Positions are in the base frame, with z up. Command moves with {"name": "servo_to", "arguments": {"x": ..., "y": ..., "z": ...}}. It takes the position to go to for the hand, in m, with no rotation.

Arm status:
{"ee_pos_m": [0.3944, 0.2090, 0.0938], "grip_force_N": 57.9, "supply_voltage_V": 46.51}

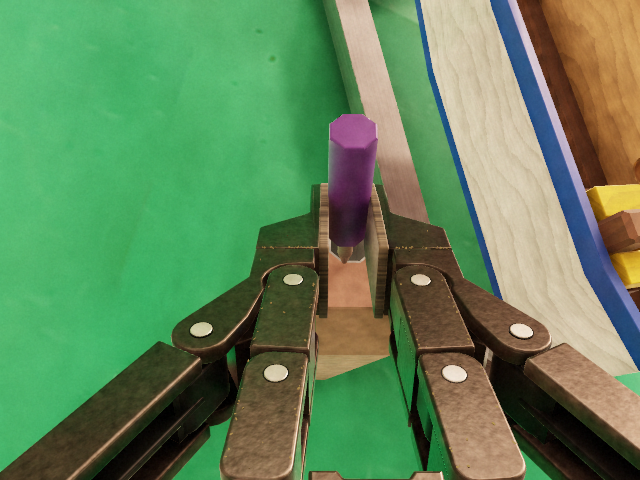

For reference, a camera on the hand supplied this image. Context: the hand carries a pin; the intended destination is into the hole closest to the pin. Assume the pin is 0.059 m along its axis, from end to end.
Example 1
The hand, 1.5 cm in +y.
{"name": "servo_to", "arguments": {"x": 0.3944, "y": 0.2240, "z": 0.0938}}
